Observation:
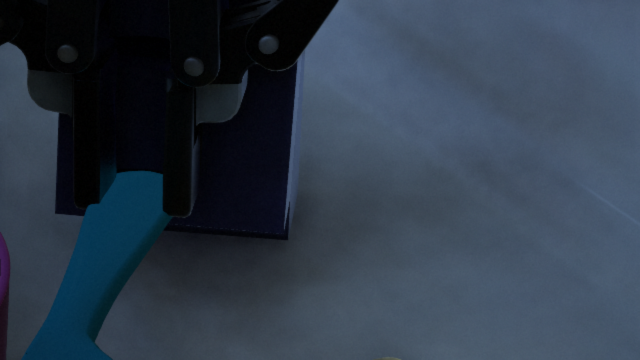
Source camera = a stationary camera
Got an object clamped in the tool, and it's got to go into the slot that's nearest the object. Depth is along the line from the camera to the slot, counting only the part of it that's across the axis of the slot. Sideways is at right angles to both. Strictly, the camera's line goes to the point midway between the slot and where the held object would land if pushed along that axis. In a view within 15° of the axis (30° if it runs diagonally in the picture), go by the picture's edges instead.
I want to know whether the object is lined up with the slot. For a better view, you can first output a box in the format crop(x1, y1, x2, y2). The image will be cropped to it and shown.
crop(10, 110, 230, 330)
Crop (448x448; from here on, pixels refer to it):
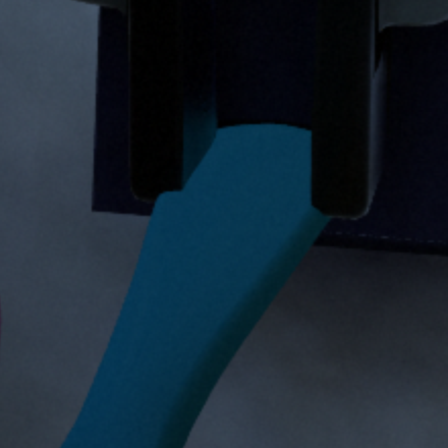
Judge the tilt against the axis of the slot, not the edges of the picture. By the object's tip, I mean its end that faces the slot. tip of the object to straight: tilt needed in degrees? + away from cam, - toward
+5°
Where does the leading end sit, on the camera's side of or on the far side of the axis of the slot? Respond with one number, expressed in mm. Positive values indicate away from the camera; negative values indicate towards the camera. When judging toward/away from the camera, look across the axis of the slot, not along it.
-2.8
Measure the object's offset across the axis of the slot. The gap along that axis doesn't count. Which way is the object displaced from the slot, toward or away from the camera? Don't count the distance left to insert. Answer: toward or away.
toward
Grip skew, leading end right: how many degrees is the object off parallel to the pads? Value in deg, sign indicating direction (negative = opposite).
0
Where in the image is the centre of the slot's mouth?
[273, 152]
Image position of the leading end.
[278, 138]
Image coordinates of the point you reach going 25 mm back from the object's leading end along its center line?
[244, 203]
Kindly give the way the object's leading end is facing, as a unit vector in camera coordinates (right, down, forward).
[0.05, -0.33, 0.94]
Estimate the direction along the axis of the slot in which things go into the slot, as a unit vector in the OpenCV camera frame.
[0.03, -0.25, 0.97]
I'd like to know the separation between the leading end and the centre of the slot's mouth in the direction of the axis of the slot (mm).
2.5
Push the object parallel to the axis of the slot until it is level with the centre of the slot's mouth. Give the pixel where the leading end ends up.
[281, 134]
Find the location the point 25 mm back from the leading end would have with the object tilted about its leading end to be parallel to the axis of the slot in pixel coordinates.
[249, 187]
